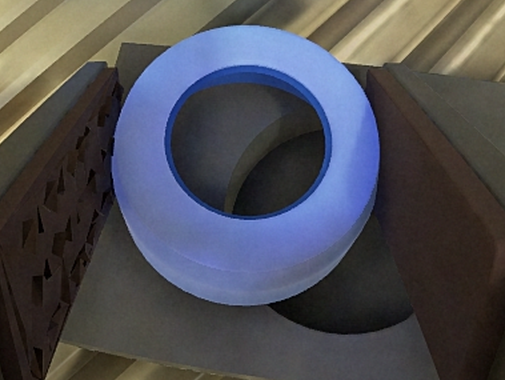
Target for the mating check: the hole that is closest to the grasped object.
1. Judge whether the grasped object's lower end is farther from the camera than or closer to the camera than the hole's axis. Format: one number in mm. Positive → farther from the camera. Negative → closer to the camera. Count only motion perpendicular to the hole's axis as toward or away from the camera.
2.8

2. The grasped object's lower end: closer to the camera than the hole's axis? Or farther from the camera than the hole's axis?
Farther
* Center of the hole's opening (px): (347, 210)
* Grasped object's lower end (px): (243, 182)
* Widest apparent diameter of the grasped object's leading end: 243 px
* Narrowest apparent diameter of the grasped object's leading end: 231 px
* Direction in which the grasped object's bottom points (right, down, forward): [0.01, 0.38, 0.93]
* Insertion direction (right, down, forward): [0.10, 0.41, 0.91]
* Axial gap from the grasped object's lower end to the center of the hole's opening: 3.3 mm
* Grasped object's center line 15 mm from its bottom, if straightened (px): (238, 149)
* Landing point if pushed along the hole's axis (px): (245, 188)
